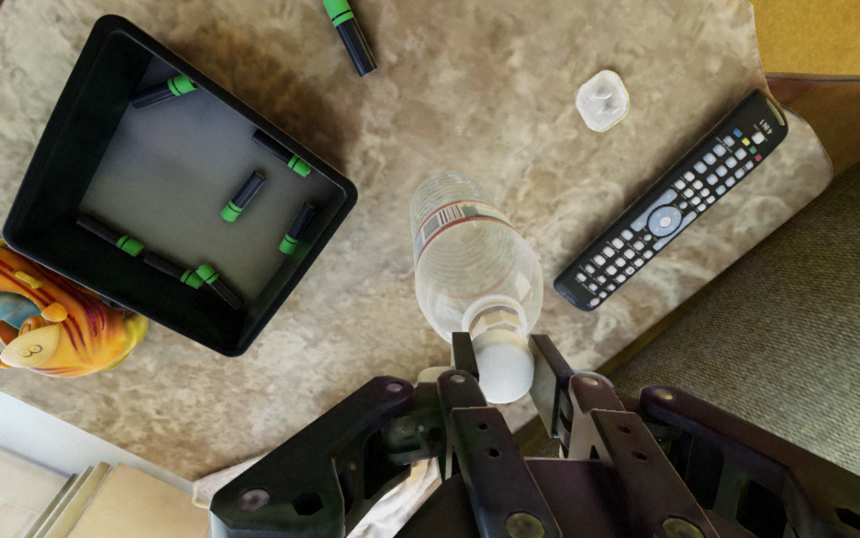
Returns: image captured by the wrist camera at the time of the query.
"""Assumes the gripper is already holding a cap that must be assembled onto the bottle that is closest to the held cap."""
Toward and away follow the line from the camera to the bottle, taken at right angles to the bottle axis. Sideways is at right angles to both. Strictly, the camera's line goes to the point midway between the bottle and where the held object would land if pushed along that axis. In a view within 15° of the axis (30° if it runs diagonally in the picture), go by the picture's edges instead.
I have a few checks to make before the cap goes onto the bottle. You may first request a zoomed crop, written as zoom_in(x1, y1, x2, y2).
zoom_in(410, 280, 550, 420)
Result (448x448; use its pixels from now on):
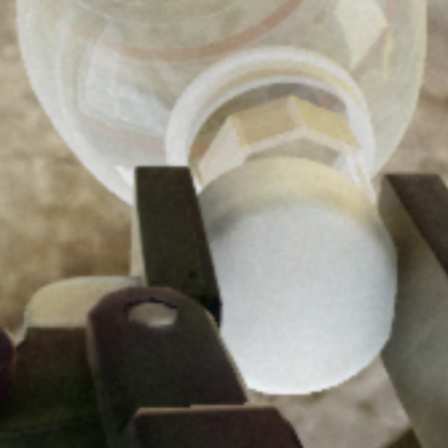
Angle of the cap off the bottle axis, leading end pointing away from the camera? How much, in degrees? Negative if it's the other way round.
14
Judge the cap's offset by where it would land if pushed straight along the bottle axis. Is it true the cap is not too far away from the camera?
No
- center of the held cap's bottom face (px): (278, 258)
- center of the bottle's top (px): (293, 200)
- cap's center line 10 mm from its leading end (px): (292, 294)
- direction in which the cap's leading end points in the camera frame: [-0.01, -0.20, 0.98]
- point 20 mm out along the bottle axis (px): (333, 302)
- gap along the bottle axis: 6 mm
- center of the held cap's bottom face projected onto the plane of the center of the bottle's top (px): (268, 231)
